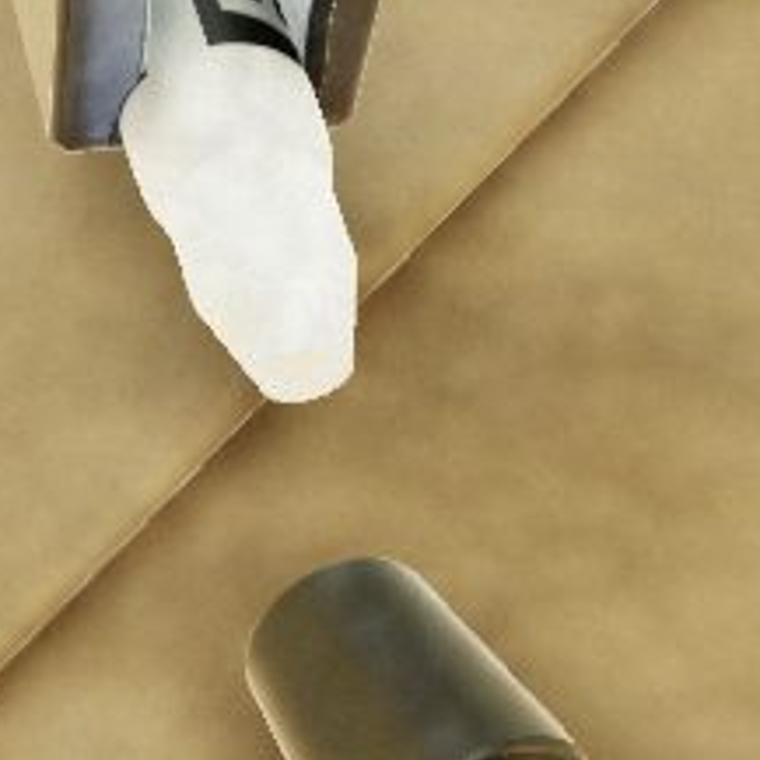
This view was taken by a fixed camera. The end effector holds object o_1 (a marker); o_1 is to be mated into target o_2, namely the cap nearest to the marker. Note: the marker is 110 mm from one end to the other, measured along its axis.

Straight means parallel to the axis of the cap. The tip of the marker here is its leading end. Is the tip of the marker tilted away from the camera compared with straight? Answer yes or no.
yes
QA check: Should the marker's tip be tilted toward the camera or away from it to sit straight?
The tip should be tilted 11° toward the camera.
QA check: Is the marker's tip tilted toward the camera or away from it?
The tip is tilted 11° away from the camera.
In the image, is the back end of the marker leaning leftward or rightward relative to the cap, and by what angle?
Rightward, 16°
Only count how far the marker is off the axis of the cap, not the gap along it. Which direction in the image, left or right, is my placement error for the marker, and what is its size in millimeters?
Right, 10.5 mm
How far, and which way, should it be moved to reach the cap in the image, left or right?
10.5 mm left
